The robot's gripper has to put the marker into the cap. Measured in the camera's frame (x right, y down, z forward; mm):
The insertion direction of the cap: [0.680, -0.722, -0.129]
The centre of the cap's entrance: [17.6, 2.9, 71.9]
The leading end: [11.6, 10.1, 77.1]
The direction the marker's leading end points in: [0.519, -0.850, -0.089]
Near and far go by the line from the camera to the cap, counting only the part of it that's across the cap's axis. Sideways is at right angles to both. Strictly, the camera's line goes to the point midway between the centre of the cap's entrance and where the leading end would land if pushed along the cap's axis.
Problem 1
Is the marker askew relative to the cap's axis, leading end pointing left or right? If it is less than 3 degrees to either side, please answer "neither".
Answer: left

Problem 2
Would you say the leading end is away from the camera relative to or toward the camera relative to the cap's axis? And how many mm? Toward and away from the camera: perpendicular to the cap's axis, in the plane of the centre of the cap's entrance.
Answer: away, 4 mm

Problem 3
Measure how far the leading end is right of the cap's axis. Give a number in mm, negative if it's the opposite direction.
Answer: 0
